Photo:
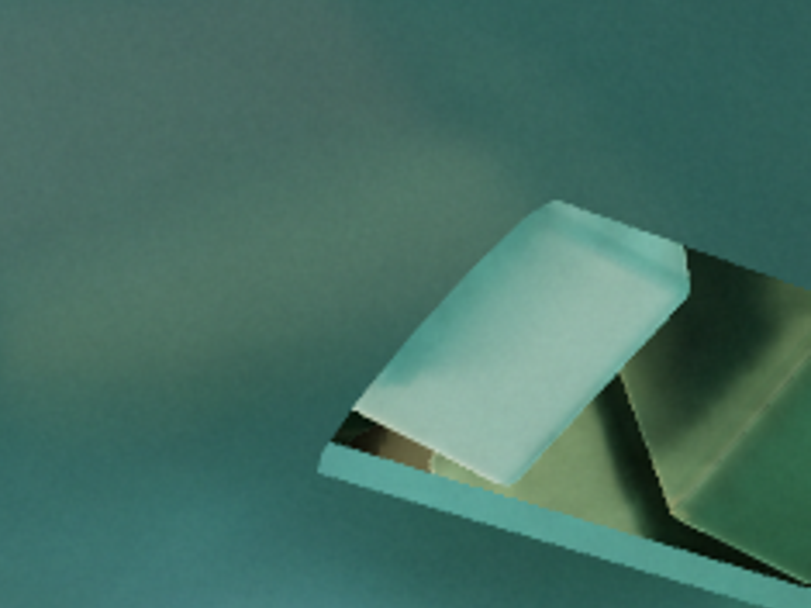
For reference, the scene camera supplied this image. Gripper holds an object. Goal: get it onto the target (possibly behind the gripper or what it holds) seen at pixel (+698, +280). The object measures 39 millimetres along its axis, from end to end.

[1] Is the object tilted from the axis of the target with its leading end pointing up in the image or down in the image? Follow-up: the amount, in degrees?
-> Down, 1 degree

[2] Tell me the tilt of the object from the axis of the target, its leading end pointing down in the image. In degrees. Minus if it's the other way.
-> 1

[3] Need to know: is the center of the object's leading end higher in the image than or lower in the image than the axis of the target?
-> Lower

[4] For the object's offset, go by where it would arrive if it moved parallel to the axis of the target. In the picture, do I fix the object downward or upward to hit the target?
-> Fix it upward in the picture.

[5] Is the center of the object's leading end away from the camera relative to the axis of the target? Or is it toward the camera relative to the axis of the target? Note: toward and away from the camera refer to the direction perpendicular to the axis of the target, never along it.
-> Away

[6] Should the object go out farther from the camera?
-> No

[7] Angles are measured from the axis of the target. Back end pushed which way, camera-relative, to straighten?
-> Toward the camera.

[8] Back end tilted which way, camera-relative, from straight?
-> Away from the camera.

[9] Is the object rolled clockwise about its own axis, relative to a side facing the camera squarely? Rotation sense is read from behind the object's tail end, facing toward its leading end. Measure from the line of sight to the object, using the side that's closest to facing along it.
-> Yes

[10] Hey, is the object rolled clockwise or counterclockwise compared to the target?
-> Clockwise

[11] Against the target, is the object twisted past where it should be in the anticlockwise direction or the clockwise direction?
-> clockwise
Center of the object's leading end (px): [587, 256]
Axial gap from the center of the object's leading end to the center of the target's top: 6.7 mm
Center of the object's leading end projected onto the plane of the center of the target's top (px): [667, 296]
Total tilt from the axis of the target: 3 degrees
